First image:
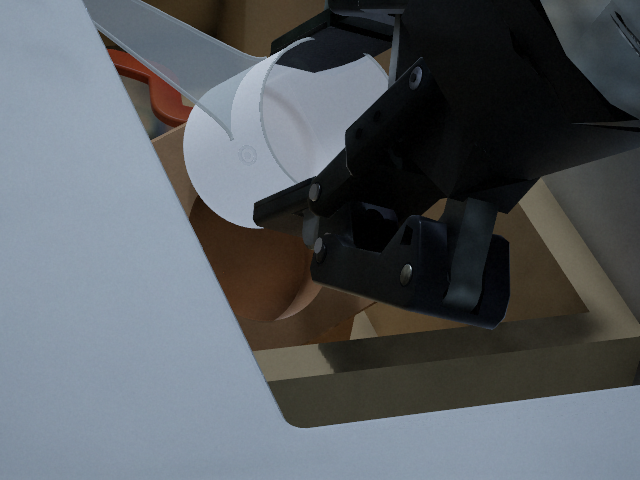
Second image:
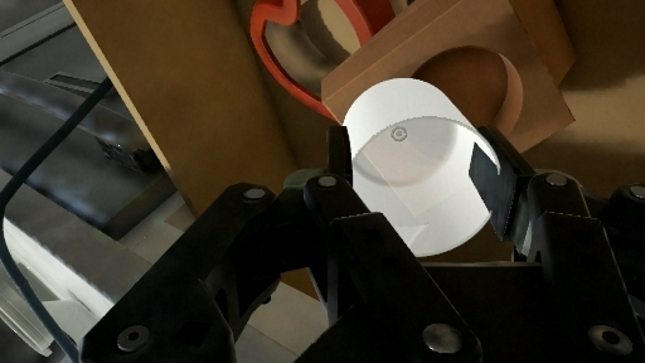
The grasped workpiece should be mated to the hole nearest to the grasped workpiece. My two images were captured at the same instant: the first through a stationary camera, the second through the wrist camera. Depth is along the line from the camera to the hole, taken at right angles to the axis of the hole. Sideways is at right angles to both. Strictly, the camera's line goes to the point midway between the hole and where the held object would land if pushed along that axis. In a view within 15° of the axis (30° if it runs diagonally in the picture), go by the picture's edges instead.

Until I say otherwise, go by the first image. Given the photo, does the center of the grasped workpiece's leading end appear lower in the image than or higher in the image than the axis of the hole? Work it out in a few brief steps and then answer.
Leading end at [246, 155], hole at [260, 241]
Gap along the axis ≈ 3.9 mm
Pushed straight in, it lands at [240, 158]
Its miss has a component of 83.6 px toward the top of the picture
Scale that way ≈ 3.39 px/mm
Offset = 83.6 / 3.39 = 24.7 mm
Answer: higher
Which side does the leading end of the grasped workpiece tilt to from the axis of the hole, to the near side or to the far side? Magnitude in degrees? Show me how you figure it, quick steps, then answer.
If it were straight, the grasped workpiece would be seen about 30° from end-on
It's seen about 33° from end-on
Its rear end leans 33 - 30 = 3° to the far side, so its leading end points to the near side
Answer: near side, 3°
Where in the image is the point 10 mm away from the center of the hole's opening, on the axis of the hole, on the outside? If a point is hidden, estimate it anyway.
[275, 235]
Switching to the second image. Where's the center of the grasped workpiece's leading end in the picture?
[398, 133]
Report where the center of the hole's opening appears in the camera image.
[460, 107]
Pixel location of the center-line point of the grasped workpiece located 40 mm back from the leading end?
[417, 179]
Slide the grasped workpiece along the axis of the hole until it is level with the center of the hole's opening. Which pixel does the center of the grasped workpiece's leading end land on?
[397, 129]
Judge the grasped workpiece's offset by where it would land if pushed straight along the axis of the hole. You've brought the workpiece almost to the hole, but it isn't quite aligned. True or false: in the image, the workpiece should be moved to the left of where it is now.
False
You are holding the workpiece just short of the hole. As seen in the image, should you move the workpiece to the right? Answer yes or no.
Yes
